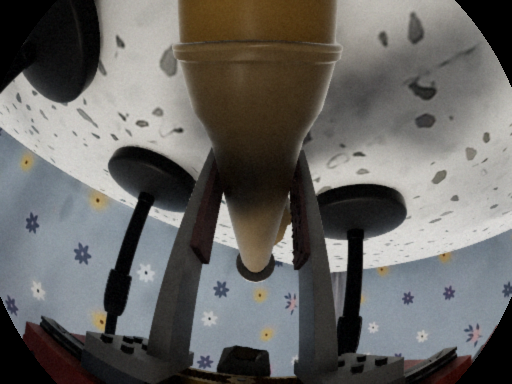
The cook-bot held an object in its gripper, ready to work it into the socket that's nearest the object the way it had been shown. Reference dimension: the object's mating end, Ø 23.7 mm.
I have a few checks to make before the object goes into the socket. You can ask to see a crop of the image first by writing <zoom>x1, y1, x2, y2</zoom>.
<zoom>210, 230, 310, 330</zoom>
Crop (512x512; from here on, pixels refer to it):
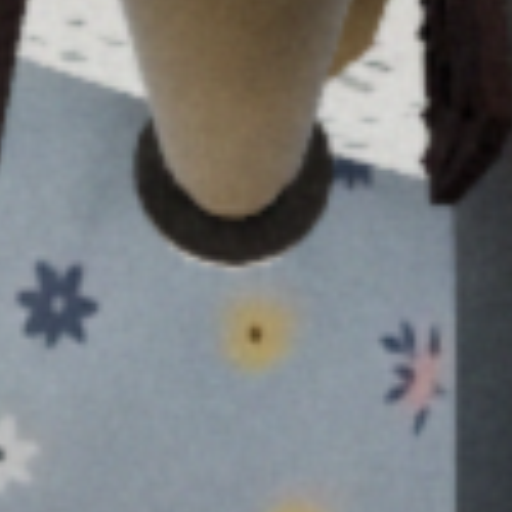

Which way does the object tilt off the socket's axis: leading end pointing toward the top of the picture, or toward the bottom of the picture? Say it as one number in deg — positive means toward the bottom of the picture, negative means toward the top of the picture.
+9
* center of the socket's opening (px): (233, 167)
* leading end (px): (233, 169)
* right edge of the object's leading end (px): (285, 169)
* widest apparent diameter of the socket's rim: 113 px
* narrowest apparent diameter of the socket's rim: 108 px
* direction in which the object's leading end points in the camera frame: [-0.01, 0.63, 0.78]

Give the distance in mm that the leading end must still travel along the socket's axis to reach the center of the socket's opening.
Hard to tell when looking along the axis: probably 0 to 6 mm. A side view would settle it.
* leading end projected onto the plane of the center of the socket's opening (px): (233, 170)
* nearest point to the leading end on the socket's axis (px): (233, 166)
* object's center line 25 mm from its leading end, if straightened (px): (234, 151)
